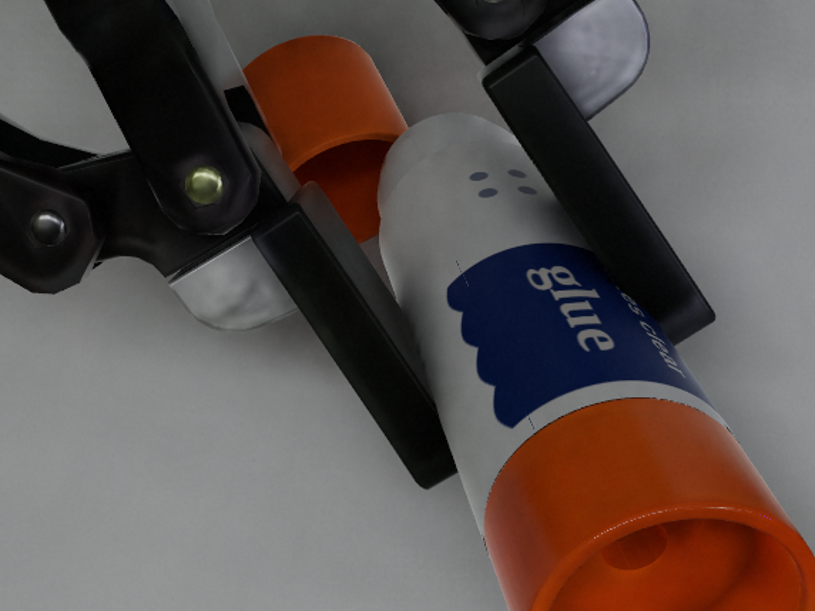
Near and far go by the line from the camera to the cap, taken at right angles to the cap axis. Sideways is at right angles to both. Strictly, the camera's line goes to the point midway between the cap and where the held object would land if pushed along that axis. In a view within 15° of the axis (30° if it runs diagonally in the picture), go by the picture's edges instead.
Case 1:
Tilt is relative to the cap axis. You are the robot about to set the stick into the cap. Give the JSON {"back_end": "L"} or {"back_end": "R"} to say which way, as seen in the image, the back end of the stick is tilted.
{"back_end": "L"}
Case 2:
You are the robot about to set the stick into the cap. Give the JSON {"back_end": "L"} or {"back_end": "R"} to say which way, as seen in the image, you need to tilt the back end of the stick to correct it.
{"back_end": "R"}
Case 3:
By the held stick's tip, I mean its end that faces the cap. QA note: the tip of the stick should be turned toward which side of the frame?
Left
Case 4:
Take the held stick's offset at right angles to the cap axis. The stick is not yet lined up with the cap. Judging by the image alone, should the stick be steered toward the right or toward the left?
Toward the left
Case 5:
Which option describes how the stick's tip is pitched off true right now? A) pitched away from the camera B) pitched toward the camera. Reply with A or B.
A
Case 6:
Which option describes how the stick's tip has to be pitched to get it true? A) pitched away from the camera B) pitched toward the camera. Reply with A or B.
B
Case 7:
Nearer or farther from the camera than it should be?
nearer
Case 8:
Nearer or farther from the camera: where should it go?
farther
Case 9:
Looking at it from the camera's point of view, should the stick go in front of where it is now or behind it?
behind
